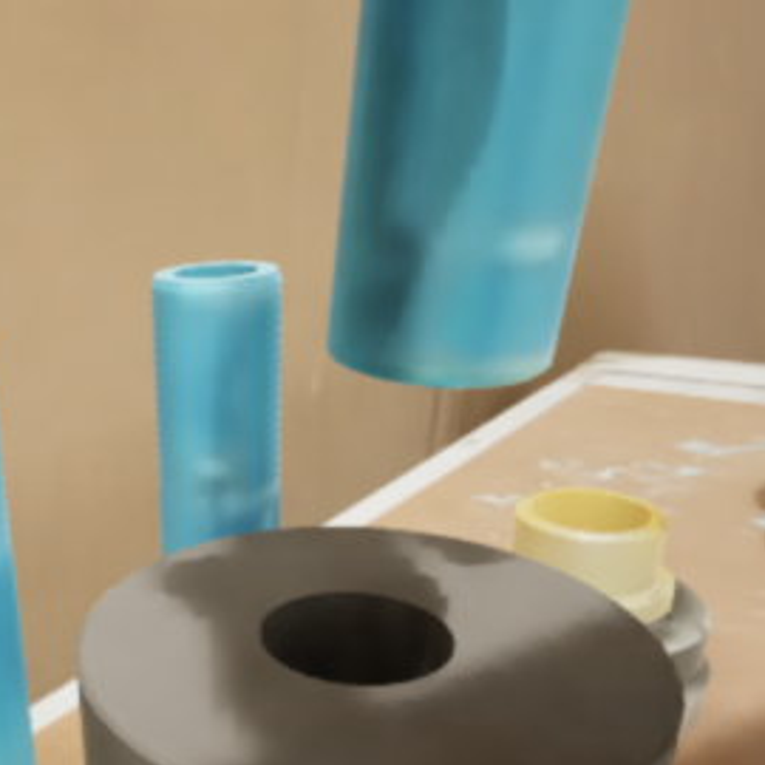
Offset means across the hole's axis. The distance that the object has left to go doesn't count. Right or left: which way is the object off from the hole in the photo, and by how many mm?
Right, 6.4 mm
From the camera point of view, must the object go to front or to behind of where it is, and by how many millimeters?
To behind, 1.7 mm
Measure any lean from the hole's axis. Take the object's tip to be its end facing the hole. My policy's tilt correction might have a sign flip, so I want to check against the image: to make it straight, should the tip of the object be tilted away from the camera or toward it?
The tip should be tilted toward the camera.
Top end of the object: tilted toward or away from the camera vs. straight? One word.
toward
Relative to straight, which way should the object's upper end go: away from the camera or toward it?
Its upper end should go away from the camera.
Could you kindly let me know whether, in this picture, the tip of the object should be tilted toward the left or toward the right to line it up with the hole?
The tip should be tilted toward the right.
